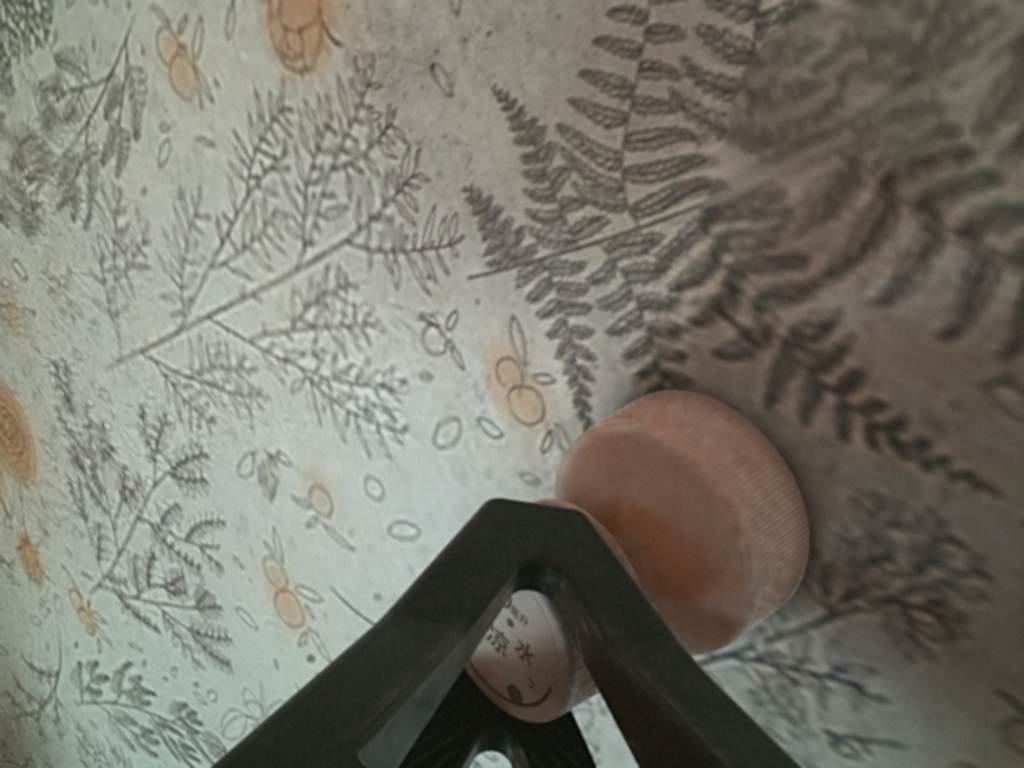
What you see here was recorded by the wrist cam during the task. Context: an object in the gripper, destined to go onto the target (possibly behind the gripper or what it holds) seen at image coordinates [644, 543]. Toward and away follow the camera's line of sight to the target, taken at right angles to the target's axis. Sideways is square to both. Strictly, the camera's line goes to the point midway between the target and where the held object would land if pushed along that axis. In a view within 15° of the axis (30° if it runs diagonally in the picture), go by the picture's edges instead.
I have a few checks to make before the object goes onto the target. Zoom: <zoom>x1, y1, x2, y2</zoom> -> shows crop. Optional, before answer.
<zoom>390, 328, 830, 768</zoom>
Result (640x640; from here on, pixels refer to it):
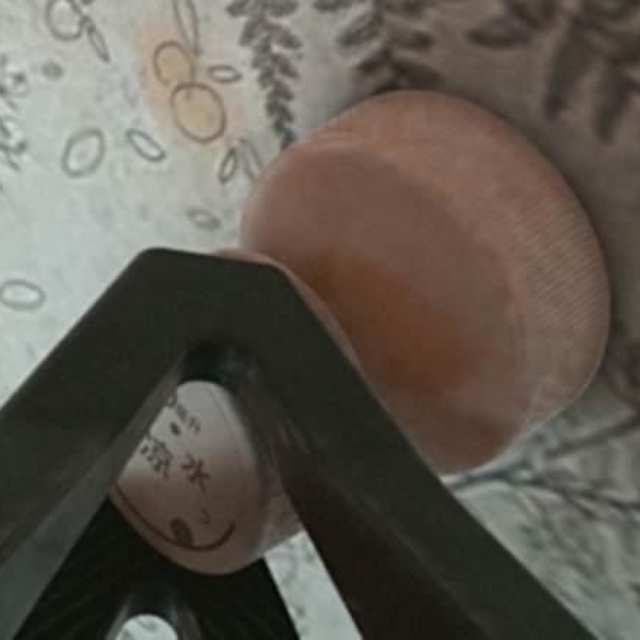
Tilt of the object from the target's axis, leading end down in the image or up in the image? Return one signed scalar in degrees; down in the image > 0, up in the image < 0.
3
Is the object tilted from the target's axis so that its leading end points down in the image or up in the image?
down
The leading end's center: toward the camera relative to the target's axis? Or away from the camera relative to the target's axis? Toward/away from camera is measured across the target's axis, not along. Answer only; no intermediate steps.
away
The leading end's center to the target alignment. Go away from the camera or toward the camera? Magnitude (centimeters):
0.7 cm toward
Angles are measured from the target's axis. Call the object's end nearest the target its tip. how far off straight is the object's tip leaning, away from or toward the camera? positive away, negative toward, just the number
-2°
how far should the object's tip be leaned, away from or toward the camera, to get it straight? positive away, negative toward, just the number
+2°
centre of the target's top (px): (370,313)
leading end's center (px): (268,380)
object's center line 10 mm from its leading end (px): (197,421)
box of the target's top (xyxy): [232, 142, 528, 480]
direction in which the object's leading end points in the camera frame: [0.73, -0.29, 0.62]
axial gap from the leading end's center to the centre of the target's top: 1.1 cm
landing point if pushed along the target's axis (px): (334,336)
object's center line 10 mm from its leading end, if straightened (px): (203,424)
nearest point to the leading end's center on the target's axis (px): (304,358)
